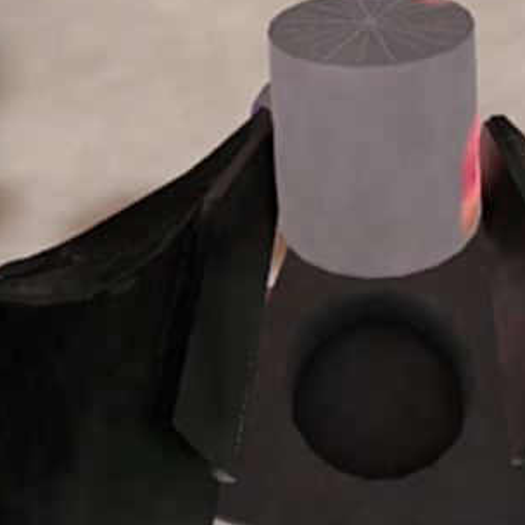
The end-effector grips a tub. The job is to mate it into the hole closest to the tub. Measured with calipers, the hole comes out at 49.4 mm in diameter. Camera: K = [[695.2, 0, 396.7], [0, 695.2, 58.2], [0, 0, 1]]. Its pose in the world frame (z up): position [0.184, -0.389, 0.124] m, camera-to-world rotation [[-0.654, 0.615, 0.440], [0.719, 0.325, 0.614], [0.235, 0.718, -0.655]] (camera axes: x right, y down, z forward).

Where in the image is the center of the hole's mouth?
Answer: (380, 371)
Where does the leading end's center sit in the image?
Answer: (379, 208)
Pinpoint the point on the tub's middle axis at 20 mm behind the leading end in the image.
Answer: (376, 129)
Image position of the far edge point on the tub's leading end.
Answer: (387, 154)
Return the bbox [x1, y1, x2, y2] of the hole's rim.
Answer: [284, 281, 476, 480]
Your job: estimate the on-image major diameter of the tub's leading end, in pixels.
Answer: 201
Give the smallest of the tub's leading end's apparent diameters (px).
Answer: 122
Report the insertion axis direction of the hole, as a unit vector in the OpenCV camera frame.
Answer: [-0.05, 0.68, 0.73]
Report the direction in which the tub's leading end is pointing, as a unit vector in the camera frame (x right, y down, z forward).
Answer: [0.03, 0.91, 0.41]
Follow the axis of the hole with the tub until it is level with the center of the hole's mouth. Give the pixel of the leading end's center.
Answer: (374, 311)
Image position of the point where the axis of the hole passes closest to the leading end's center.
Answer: (388, 277)
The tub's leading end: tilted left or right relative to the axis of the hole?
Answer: right
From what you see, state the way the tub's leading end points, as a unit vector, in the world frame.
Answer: [0.72, 0.57, 0.39]
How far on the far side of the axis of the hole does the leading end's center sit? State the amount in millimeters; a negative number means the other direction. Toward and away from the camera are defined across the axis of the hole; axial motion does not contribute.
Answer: 15.9
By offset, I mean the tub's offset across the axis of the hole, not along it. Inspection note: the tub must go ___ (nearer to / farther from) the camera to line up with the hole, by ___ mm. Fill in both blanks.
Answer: Nearer to, 15.9 mm
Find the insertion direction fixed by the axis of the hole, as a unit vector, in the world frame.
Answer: [0.77, 0.64, 0.00]
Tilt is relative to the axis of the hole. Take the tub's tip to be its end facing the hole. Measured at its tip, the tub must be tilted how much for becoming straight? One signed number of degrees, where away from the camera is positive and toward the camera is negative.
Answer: +22.7°
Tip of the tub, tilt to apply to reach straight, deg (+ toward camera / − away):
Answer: -22.7°
